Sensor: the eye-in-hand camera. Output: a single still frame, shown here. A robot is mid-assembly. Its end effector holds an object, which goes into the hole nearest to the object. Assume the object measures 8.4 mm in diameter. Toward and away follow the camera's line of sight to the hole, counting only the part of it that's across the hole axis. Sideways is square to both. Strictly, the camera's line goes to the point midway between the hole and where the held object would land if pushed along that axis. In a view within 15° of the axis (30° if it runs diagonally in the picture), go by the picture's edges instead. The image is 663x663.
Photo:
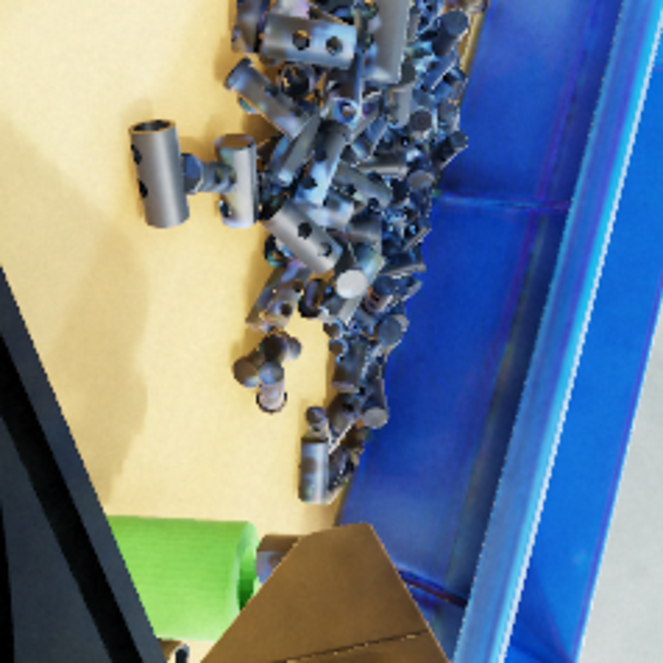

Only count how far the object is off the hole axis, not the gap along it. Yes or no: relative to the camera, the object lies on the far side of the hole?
No

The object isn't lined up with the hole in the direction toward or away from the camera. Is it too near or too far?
Too near

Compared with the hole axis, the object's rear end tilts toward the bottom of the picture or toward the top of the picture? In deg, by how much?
0.8° down

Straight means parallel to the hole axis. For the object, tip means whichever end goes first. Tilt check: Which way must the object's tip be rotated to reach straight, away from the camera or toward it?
The tip must be rotated 14.5° toward the camera.

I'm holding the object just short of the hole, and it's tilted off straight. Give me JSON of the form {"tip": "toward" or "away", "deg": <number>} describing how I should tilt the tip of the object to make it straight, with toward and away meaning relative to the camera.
{"tip": "toward", "deg": 14.5}
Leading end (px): [266, 559]
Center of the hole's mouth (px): [246, 581]
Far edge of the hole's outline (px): [254, 581]
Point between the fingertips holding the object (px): [338, 562]
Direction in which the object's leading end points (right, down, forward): [-0.90, 0.10, 0.42]
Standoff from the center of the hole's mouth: 4.2 mm
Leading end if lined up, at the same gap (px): [270, 582]
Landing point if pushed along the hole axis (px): [241, 558]
